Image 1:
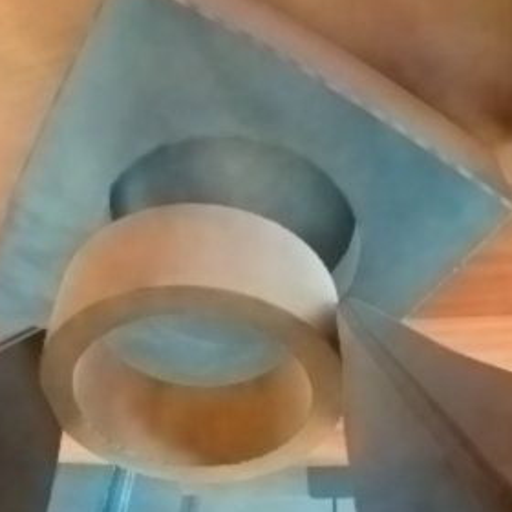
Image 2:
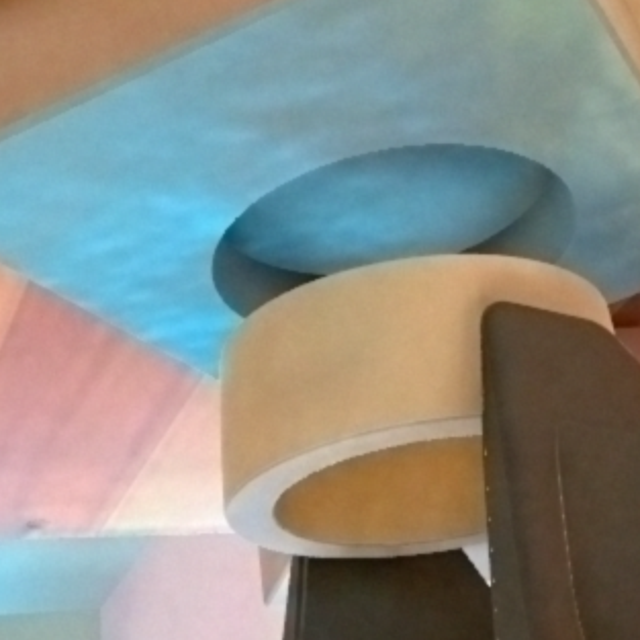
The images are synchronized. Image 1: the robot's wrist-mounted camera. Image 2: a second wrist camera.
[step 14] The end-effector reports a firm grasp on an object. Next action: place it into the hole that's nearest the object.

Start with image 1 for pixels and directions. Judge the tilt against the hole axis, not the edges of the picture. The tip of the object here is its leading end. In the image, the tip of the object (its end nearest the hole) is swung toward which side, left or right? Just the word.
left
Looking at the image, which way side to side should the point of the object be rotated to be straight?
Right
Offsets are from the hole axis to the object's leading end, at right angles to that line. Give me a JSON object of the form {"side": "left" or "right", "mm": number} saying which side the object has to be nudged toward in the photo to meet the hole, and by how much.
{"side": "right", "mm": 3}
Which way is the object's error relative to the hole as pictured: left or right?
Left
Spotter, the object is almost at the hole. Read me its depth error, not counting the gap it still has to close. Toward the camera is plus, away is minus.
-2 mm
